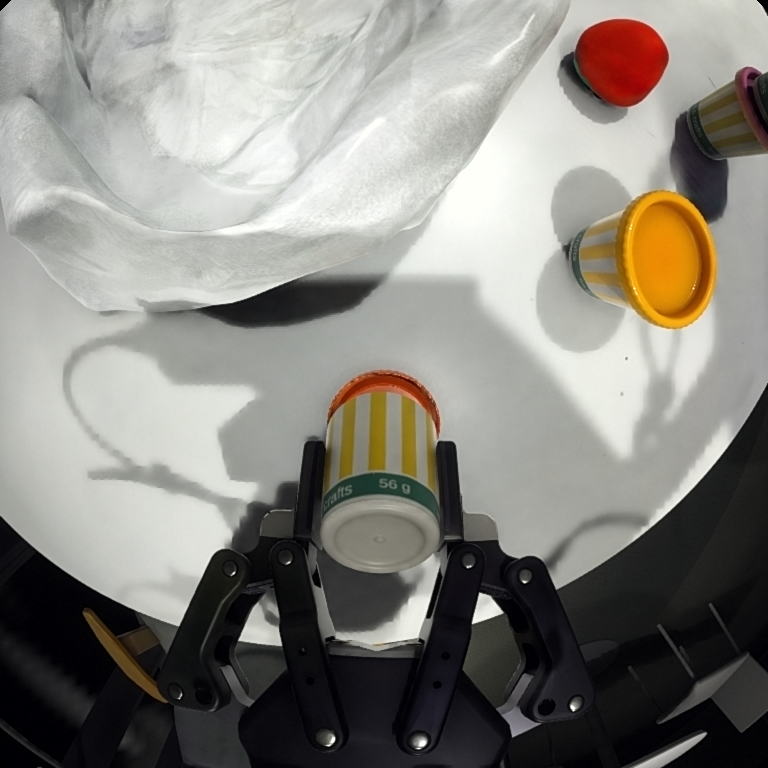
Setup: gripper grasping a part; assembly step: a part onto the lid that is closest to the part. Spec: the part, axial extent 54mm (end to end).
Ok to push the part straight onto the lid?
No. Tilt the part's tail end 13° toward the camera, pivoting on its leading end. Then push it straight on.
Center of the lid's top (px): [383, 428]
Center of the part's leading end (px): [381, 439]
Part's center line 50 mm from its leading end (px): [379, 533]
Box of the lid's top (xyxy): [336, 383, 430, 469]
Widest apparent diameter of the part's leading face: 109 px
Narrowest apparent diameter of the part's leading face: 87 px
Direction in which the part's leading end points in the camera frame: [0.01, -0.48, 0.87]
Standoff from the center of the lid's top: 11 mm
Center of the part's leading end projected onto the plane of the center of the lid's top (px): [381, 428]
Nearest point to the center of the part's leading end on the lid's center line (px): [383, 438]
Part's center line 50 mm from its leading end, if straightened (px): [379, 506]
